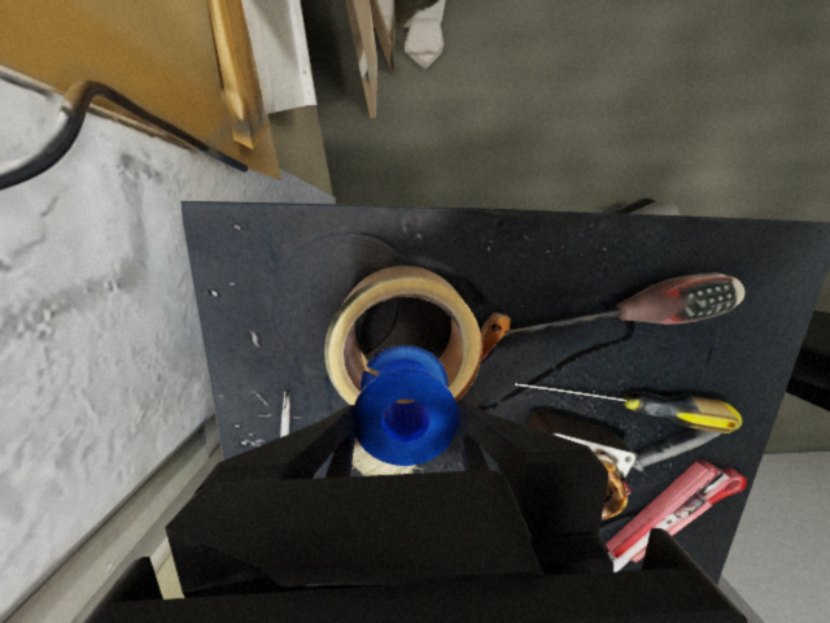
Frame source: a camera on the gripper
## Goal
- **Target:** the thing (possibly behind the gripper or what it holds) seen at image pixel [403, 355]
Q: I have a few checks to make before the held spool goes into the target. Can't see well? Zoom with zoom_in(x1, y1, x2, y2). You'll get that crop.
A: zoom_in(310, 270, 520, 480)
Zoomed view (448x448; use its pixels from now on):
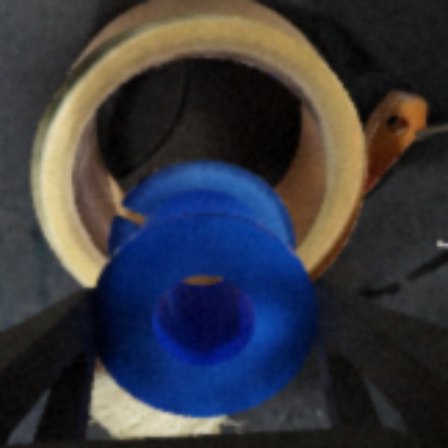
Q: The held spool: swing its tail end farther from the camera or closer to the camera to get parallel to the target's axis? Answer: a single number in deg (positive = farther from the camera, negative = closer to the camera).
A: 1.5
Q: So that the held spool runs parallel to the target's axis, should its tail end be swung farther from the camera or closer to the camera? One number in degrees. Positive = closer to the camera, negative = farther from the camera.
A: -1.5
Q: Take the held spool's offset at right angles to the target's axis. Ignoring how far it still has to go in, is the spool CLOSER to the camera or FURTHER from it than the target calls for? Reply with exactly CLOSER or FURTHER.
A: FURTHER
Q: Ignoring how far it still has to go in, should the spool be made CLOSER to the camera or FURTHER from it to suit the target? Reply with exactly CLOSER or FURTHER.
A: CLOSER
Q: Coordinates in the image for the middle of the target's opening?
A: x=199, y=181
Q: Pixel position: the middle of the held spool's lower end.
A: x=202, y=246
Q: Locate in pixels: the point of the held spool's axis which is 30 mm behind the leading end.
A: x=203, y=311
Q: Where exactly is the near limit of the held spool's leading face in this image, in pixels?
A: x=200, y=159
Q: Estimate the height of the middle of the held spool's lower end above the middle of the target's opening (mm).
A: 29 mm
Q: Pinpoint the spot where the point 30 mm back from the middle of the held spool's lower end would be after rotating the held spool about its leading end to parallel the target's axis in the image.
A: x=203, y=314
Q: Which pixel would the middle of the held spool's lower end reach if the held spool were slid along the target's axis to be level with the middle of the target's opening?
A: x=201, y=199
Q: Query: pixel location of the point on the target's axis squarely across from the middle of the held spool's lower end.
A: x=200, y=226
